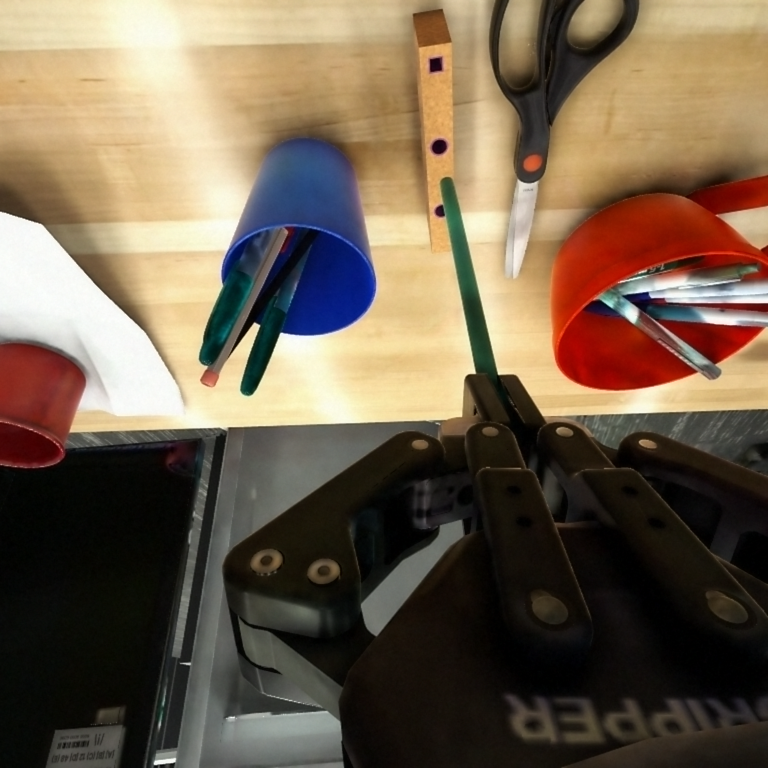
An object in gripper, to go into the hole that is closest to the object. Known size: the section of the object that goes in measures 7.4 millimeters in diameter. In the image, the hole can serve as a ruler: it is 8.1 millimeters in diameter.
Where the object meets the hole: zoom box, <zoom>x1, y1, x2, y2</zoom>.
<zoom>400, 120, 510, 230</zoom>
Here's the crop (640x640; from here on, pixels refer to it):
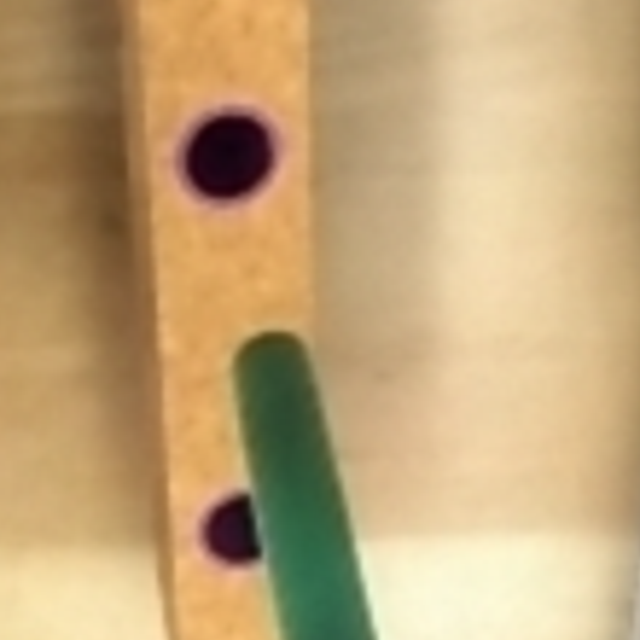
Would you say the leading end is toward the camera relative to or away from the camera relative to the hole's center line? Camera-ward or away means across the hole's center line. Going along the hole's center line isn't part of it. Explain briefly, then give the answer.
Leading end at x=269, y=361, hole at x=228, y=157
Gap along the axis ≈ 27.6 mm
Pushed straight in, it lands at x=236, y=184
Its miss has a component of 28.7 px away from the camera
Scale that way ≈ 10.26 px/mm
Offset = 28.7 / 10.26 = 2.8 mm
=> away
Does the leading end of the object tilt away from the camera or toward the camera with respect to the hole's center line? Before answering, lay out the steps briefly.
If it were straight, the object would be seen about 34° from end-on
It's seen about 30° from end-on
Its rear end leans 34 - 30 = 4° toward the camera, so its leading end points away from the camera
=> away
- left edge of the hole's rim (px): x=185, y=169
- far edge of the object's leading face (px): x=276, y=398
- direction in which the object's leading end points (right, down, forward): [-0.03, -0.78, 0.63]
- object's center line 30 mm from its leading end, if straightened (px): x=310, y=579
